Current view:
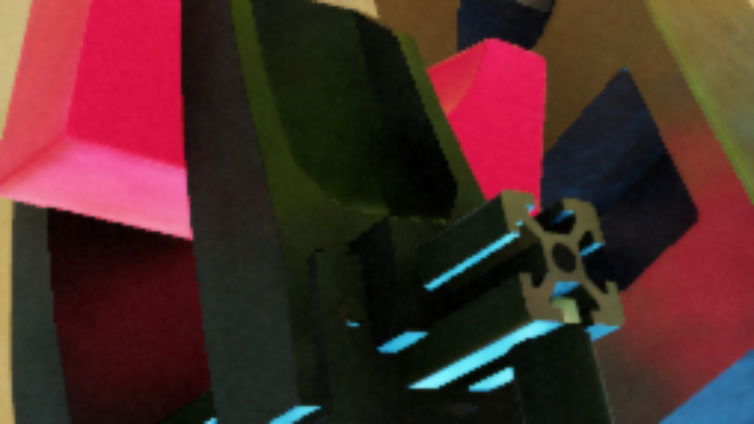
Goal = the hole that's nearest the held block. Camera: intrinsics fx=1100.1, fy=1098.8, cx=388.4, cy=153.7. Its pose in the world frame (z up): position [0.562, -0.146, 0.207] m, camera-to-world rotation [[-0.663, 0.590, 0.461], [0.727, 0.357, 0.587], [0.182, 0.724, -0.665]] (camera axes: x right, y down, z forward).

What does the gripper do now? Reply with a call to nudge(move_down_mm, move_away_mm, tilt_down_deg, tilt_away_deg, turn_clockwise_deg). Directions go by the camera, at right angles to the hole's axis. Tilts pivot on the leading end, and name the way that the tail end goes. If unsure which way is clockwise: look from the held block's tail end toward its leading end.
nudge(-0.4, 0.1, 1, 1, -29)

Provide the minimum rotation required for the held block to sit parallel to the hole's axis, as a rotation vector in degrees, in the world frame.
[0, 0, 2]

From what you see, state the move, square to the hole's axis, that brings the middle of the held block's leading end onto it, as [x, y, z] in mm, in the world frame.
[-0.2, 0.0, -0.3]

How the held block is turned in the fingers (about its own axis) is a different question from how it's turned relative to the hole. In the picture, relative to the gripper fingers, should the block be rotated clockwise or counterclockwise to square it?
It should be rotated counterclockwise.

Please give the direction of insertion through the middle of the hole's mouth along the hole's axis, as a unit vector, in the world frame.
[-0.20, 0.98, 0.00]

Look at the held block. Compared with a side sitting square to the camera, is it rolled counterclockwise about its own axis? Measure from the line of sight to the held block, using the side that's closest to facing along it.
yes
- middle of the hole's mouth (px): (590, 208)
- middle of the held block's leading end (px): (473, 179)
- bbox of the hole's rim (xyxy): [502, 63, 701, 354]
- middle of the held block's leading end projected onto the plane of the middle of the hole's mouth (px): (589, 211)
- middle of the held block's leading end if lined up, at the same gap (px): (473, 176)
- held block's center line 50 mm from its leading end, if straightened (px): (119, 82)
